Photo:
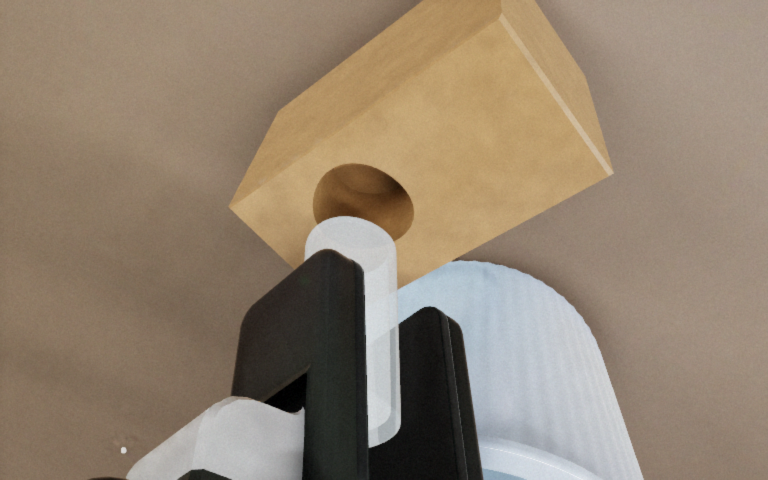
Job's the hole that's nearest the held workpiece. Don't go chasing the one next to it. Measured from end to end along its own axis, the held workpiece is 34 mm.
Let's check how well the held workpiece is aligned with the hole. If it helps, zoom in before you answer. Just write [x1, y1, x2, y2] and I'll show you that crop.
[220, 110, 440, 330]
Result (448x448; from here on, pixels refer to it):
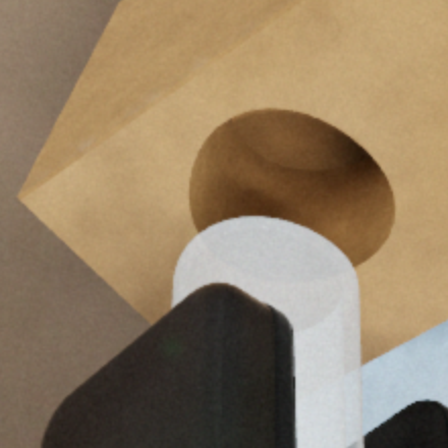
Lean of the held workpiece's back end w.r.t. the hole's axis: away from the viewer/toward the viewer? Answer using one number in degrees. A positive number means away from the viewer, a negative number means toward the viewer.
+5
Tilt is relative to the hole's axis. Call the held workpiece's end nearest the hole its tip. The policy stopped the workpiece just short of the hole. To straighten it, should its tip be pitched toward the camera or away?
Its tip should be pitched away from the camera.
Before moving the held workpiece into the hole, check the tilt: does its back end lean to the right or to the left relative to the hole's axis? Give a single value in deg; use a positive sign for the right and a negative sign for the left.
+9
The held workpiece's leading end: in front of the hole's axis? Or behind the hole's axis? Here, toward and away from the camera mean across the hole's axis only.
Behind
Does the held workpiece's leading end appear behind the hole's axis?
Yes
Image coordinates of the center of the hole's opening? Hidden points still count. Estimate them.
[288, 201]
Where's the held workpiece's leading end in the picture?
[263, 285]
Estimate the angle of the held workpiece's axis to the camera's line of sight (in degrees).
45°
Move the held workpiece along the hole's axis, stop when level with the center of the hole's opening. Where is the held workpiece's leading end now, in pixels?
[269, 260]
